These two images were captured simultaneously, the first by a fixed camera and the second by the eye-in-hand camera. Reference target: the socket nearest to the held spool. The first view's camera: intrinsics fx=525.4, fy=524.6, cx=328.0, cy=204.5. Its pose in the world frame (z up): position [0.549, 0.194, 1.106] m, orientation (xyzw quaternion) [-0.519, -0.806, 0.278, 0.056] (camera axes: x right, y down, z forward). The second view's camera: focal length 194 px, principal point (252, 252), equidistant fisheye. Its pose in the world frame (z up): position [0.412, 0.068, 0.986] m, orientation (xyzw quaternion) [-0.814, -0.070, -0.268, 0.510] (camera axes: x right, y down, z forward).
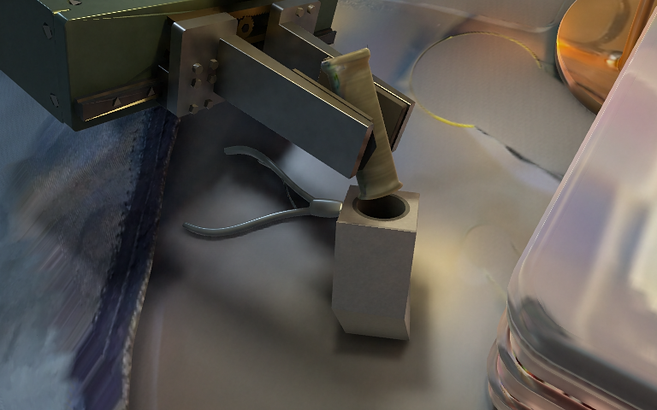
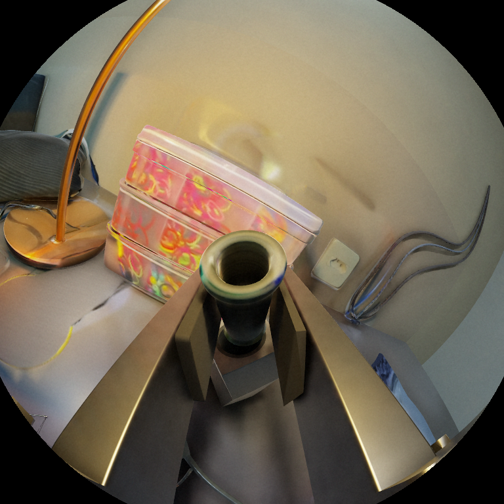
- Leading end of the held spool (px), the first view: (380, 190)
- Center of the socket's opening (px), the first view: (381, 205)
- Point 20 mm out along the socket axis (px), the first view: (385, 161)
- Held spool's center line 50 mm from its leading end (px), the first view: (345, 68)
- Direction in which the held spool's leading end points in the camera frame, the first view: [0.29, 0.92, 0.25]
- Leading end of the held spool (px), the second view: (244, 326)
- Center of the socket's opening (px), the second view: (240, 337)
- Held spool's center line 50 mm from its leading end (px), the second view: (238, 278)
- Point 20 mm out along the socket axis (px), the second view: (236, 311)
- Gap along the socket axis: 8.3 mm
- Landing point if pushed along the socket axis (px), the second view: (245, 335)
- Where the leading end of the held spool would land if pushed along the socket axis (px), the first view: (378, 208)
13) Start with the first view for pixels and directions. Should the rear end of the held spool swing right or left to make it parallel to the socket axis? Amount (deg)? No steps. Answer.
Right, 21°
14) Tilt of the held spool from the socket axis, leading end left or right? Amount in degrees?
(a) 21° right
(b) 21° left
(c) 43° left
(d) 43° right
a
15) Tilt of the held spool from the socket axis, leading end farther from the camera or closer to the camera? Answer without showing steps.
Closer
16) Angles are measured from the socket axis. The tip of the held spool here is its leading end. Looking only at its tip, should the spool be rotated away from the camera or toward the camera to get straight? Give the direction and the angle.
Away from the camera, 10°
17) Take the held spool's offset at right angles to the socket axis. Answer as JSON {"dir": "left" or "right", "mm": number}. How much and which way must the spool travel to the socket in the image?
{"dir": "right", "mm": 0.9}
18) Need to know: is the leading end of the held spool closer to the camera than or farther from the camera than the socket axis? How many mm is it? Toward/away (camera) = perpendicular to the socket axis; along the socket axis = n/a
Closer, 2.7 mm
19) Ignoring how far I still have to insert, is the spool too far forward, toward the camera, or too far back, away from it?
It's too far forward.
